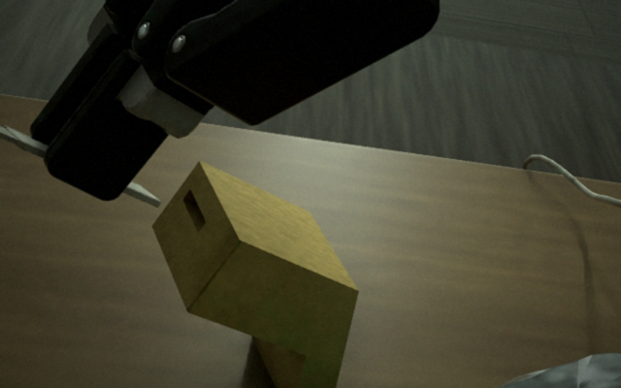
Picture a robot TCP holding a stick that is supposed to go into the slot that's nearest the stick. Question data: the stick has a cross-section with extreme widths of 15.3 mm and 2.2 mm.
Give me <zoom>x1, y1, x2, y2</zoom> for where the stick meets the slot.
<zoom>0, 68, 320, 388</zoom>
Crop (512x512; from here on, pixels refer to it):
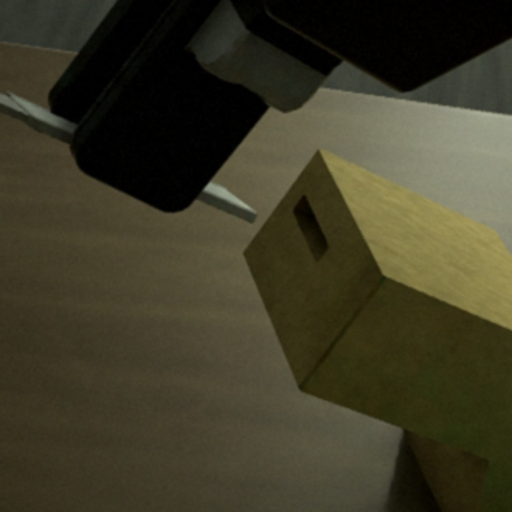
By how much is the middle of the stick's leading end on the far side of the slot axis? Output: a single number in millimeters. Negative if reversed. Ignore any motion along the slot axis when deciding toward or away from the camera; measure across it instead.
-4.1
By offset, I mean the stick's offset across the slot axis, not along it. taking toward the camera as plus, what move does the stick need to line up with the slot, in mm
-4.1 mm
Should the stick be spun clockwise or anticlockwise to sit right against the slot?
clockwise
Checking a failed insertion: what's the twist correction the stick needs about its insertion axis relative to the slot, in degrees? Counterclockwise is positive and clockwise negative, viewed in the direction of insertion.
-17°
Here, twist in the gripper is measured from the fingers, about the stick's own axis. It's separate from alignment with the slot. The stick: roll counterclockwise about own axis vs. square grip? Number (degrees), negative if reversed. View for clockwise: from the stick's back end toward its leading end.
16
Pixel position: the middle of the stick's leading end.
[240, 206]
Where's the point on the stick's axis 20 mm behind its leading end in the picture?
[143, 164]
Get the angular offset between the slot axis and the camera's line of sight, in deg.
60
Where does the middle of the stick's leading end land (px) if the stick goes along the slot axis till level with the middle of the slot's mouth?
[318, 239]
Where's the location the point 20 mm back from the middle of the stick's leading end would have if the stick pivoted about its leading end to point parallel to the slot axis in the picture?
[142, 164]
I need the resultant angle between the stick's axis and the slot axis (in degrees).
1
